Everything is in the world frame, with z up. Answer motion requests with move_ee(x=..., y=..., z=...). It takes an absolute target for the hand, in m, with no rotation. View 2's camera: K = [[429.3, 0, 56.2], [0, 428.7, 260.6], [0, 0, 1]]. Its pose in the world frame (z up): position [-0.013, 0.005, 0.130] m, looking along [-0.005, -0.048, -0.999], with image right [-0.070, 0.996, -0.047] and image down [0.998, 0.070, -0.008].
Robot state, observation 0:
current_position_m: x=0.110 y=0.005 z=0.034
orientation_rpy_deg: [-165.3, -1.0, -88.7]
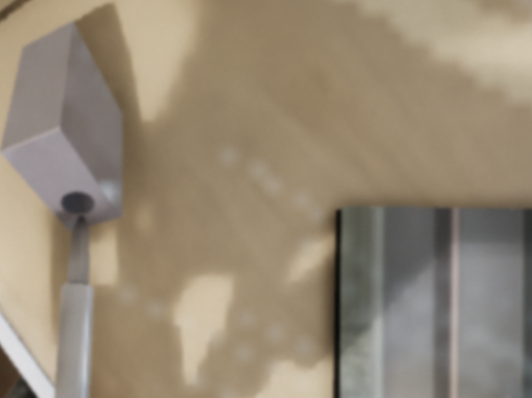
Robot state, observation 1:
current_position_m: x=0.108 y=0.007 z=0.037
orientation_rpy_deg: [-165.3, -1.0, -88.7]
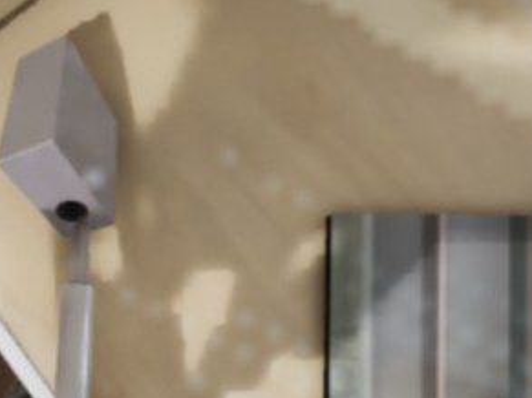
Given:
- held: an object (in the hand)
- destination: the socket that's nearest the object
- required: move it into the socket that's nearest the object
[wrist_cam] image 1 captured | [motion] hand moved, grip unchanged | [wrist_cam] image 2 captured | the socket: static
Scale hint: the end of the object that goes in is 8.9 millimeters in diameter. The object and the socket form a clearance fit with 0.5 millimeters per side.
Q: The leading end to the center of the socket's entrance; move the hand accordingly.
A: move_ee(x=0.107, y=0.004, z=0.037)

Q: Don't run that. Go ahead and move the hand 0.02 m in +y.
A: move_ee(x=0.108, y=0.027, z=0.037)
